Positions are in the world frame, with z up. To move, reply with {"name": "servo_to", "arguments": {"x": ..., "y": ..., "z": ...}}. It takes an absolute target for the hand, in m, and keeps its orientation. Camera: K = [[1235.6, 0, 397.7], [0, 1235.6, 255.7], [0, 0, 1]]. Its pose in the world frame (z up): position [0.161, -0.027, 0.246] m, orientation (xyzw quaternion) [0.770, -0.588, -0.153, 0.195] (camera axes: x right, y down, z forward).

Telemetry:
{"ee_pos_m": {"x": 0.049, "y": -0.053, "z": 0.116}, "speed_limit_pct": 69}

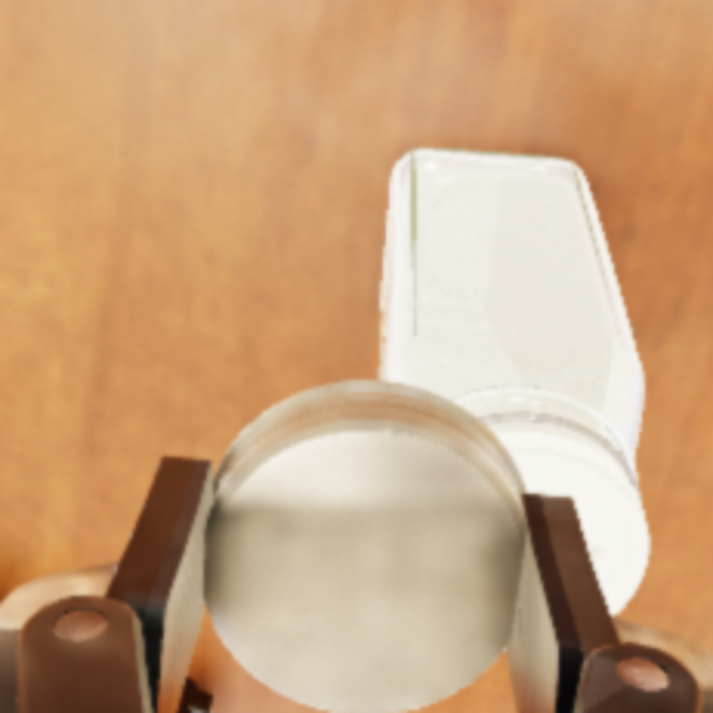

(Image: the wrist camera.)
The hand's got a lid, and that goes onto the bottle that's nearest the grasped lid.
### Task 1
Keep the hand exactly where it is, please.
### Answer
{"name": "servo_to", "arguments": {"x": 0.049, "y": -0.053, "z": 0.116}}
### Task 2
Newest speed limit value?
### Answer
69%
